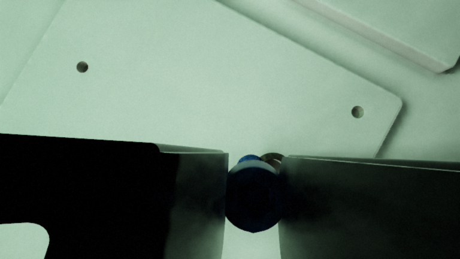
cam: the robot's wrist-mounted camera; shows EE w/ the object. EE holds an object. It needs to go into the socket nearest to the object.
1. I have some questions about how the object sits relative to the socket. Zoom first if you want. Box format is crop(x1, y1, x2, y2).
crop(210, 110, 320, 220)
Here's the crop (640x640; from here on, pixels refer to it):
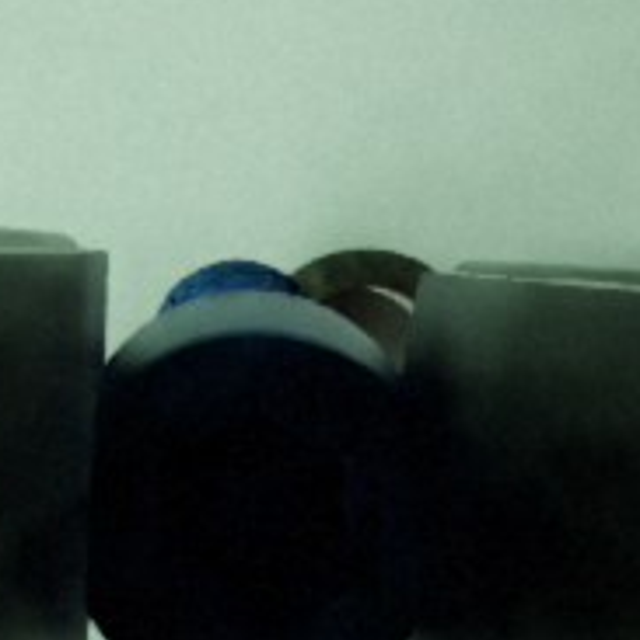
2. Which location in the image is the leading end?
(237, 343)
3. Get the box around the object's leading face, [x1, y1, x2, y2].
[150, 257, 324, 428]
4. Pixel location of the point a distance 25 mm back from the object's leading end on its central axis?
(247, 492)
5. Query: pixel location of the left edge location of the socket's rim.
(279, 372)
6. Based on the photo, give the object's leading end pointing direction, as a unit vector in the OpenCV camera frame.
[0.05, -0.08, 1.00]
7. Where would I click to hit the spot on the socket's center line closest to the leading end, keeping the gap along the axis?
(382, 380)
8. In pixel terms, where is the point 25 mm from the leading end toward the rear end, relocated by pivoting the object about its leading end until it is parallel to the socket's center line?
(246, 363)
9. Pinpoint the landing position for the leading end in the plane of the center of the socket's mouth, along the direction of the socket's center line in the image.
(235, 338)
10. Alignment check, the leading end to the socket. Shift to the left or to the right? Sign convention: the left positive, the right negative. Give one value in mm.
-6.8
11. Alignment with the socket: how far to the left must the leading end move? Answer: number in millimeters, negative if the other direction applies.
-6.8
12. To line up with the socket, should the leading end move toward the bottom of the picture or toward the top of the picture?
down
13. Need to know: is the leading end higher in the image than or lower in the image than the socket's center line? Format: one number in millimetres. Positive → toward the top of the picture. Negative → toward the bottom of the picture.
1.7
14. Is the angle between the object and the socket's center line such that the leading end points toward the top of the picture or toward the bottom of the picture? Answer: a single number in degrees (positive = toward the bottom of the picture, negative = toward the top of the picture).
-10
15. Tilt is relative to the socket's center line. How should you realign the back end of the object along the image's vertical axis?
Tilt it up
